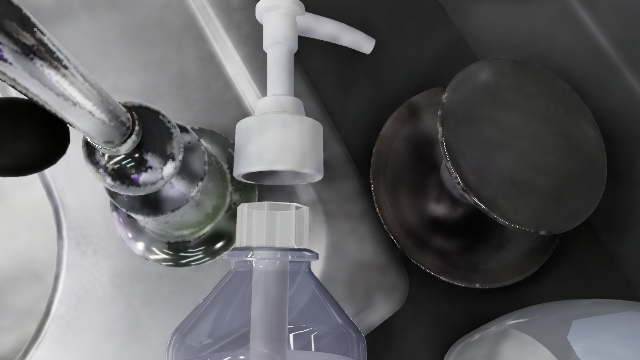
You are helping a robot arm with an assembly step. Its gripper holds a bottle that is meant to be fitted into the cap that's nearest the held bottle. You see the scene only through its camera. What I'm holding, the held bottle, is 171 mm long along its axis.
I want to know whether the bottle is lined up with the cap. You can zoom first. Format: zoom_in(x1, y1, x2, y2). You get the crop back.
zoom_in(170, 100, 430, 360)
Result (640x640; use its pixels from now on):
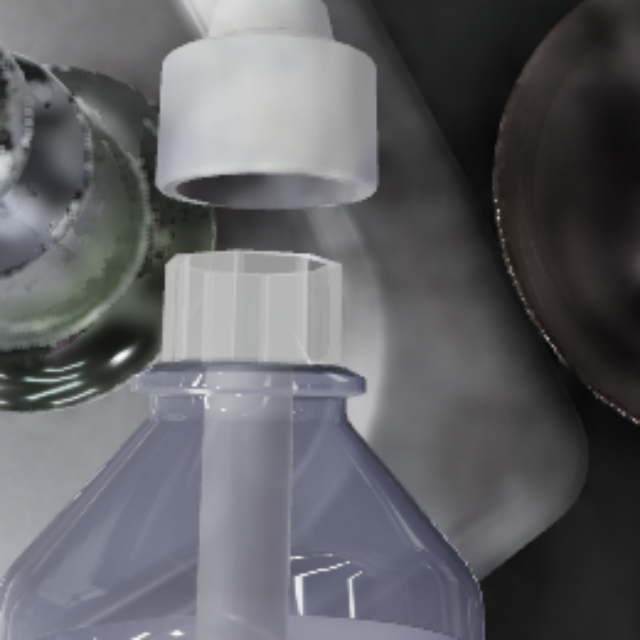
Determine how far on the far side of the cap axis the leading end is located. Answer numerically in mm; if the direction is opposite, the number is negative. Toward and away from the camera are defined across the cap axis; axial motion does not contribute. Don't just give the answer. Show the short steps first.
Leading end at (253, 264), cap at (267, 191)
Gap along the axis ≈ 8.4 mm
Pushed straight in, it lands at (254, 186)
Its miss has a component of 5.3 px to the near side
Scale that way ≈ 1.78 px/mm
Offset = 5.3 / 1.78 = 3.0 mm
Final answer: -3.0
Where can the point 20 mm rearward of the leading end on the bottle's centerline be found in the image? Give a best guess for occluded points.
(247, 459)
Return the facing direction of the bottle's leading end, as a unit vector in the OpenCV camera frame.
[0.01, -0.98, 0.21]
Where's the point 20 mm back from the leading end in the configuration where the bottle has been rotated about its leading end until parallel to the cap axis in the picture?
(249, 459)
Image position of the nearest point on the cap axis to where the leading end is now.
(265, 267)
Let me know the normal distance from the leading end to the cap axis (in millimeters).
3.3
